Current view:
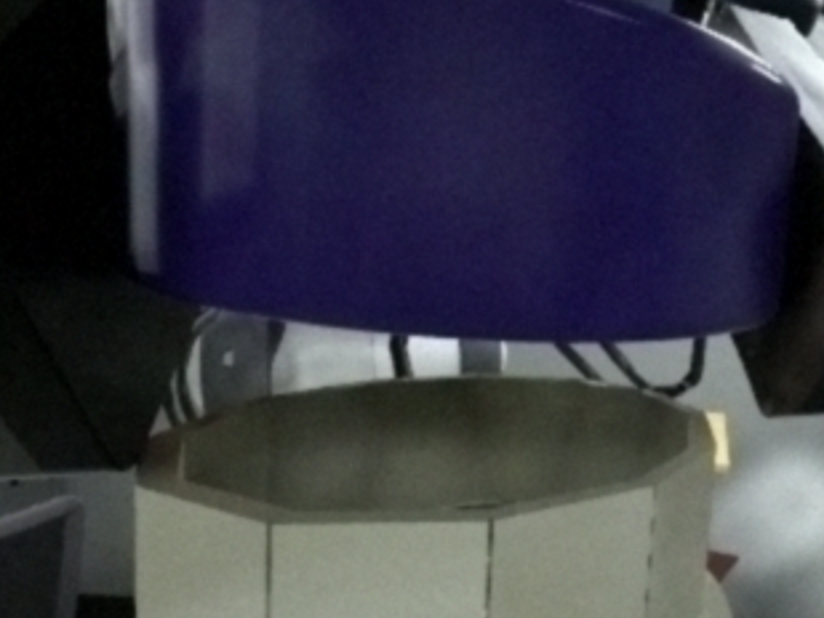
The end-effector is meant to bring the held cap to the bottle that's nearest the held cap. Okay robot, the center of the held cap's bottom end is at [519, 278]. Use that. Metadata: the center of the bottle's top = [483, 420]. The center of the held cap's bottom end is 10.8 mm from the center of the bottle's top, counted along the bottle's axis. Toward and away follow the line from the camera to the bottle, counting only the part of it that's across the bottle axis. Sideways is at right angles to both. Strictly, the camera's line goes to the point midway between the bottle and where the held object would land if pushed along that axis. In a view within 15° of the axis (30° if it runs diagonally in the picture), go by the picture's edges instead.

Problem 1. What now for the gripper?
Swing the held cap's upper end 6 deg away from the camera, pivoting on its leading end. Move the held cap 1.9 mm left and 1.3 mm toward the camera. Then push it straight on.

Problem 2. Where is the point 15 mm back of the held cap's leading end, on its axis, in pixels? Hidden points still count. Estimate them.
[530, 74]

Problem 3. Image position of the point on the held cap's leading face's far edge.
[516, 246]

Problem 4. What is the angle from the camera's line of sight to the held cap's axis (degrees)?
80 deg

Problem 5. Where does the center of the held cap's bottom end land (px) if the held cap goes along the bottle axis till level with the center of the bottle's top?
[511, 415]
